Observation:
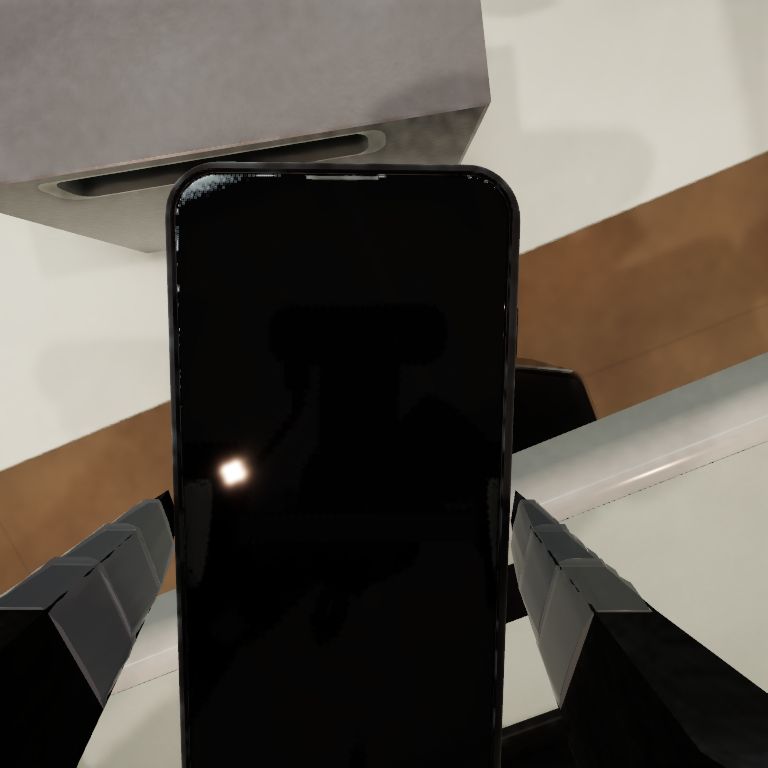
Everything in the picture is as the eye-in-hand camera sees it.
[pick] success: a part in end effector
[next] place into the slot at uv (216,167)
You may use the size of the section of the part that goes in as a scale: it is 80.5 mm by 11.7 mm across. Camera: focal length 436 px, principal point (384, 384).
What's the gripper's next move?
Tilt the part's back end 10° right and 2° away from the camera, pivoting on its leading end. Shift the part 30.7 mm left and 23.2 mm away from the camera. Then slide it straight in.

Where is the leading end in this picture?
(344, 167)

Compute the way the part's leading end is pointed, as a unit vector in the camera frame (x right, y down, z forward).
[0.01, -1.00, -0.08]

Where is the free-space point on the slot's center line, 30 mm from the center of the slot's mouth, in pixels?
(238, 280)

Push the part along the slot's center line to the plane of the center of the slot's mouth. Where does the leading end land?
(336, 117)

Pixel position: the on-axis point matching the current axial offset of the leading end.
(224, 209)
